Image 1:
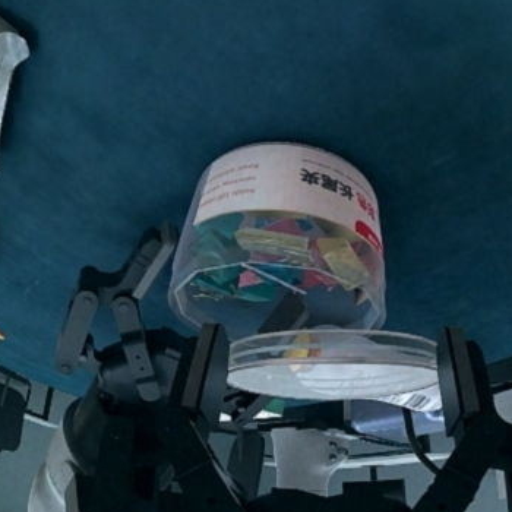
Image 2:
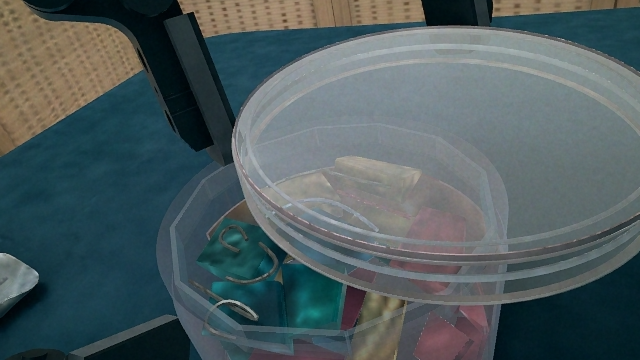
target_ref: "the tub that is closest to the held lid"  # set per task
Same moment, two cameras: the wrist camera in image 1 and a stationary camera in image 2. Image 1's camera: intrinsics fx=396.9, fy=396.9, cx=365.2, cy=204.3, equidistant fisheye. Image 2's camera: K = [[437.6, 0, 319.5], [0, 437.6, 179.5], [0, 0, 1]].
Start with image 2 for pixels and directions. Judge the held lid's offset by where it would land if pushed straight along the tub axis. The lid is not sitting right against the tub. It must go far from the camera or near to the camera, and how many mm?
Far from the camera, by 0.7 mm.

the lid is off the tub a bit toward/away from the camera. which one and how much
toward, 0.7 mm

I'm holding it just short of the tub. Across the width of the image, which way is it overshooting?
To the right.

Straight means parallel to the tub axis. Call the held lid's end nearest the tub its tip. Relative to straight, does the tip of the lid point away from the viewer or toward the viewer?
away

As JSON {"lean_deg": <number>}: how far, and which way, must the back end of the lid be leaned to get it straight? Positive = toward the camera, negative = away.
{"lean_deg": -4}

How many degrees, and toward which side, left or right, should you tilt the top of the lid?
3 degrees, left

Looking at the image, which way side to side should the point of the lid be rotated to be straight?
Right
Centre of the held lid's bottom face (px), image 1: (333, 360)
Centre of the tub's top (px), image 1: (276, 315)
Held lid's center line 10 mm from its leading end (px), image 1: (334, 381)
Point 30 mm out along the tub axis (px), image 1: (272, 381)
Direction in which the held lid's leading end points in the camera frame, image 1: [-0.04, -0.81, 0.58]
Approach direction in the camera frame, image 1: [-0.04, -0.76, 0.64]
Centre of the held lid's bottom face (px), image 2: (432, 142)
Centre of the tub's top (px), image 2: (325, 199)
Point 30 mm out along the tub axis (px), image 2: (307, 104)
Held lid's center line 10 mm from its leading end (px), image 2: (434, 108)
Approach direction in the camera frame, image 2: [0.16, 0.81, 0.56]
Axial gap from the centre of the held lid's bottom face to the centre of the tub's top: 15.0 mm
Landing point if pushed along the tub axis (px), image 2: (433, 189)
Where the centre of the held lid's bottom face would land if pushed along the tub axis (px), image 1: (333, 330)

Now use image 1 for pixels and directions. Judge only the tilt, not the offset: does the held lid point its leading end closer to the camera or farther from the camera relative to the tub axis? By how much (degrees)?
Closer, 5°

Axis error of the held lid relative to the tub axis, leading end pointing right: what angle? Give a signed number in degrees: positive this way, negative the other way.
-1

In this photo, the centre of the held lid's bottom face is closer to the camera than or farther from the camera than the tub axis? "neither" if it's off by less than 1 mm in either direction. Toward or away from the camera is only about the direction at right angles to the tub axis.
Farther
